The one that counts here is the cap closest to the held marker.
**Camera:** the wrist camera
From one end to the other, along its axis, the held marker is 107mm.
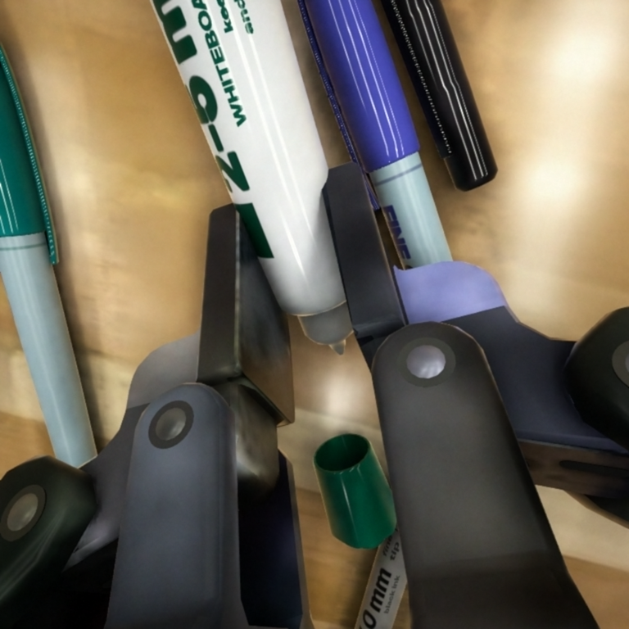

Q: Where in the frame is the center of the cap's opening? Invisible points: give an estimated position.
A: (341, 452)
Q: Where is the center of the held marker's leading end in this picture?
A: (341, 353)
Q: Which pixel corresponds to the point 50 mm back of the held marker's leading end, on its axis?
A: (258, 113)
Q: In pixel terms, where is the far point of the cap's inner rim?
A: (337, 436)
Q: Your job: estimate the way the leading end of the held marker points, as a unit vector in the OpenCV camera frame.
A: [0.30, 0.82, 0.48]
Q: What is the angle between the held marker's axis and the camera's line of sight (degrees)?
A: 55°
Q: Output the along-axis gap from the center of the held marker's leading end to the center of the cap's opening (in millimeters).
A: 29 mm
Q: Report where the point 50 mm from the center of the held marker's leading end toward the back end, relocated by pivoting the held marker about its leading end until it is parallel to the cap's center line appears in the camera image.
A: (268, 114)
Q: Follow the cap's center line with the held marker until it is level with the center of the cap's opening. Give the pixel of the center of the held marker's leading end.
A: (373, 460)
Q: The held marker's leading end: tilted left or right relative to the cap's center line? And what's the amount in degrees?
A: right, 2°
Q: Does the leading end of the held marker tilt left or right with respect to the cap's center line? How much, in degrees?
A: right, 2°
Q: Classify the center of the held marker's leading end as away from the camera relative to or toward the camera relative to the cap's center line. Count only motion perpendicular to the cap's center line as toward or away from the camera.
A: toward
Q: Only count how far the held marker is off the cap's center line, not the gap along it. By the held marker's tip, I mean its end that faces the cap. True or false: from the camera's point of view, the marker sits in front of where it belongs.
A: True
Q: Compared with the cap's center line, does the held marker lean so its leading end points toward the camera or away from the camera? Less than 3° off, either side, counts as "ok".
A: away
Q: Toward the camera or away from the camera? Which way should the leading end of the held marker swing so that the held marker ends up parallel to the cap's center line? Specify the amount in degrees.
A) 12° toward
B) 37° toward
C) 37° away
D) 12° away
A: A
